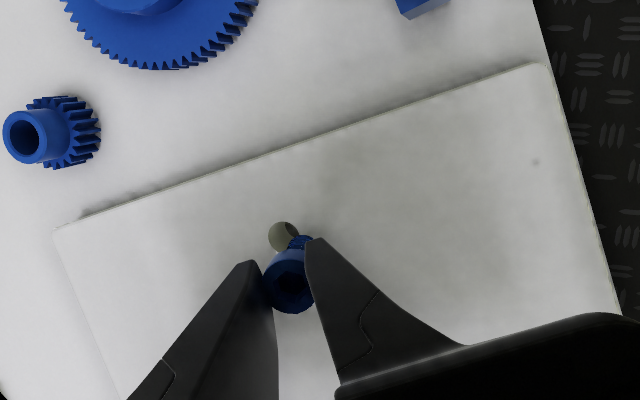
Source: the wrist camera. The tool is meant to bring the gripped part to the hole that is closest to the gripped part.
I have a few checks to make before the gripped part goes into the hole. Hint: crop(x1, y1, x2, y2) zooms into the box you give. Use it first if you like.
crop(250, 190, 380, 320)
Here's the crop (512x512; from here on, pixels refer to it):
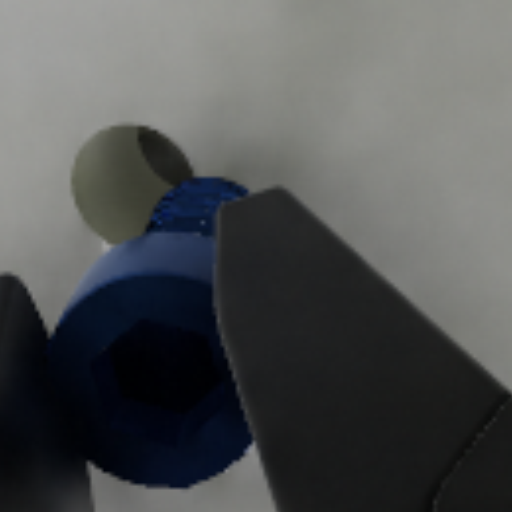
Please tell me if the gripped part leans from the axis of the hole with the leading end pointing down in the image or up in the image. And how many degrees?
1° down
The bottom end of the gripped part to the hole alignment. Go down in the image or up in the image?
Up
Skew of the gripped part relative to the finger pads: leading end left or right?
Right
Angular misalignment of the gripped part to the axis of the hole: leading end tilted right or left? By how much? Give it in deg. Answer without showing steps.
12° left
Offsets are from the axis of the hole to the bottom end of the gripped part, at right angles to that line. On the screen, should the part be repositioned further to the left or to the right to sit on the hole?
It should be repositioned further to the left.
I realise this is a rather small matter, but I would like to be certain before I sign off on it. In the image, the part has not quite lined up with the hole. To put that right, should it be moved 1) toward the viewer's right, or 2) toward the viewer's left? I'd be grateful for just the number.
2
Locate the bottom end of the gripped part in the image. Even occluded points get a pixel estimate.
(210,232)
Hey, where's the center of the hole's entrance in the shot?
(132,188)
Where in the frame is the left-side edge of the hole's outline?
(71,182)
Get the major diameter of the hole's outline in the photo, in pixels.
130
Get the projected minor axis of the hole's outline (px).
115
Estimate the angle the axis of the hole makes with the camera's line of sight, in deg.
26
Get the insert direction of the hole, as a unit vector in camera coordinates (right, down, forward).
[0.27, -0.22, 0.94]
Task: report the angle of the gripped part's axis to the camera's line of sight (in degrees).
18
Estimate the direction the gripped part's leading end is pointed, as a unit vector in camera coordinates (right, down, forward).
[0.07, -0.21, 0.97]
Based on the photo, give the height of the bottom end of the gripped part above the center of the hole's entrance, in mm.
2.1
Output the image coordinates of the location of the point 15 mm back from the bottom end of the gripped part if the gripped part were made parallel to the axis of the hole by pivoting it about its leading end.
(137,308)
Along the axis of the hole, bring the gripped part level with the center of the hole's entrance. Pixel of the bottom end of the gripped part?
(219,223)
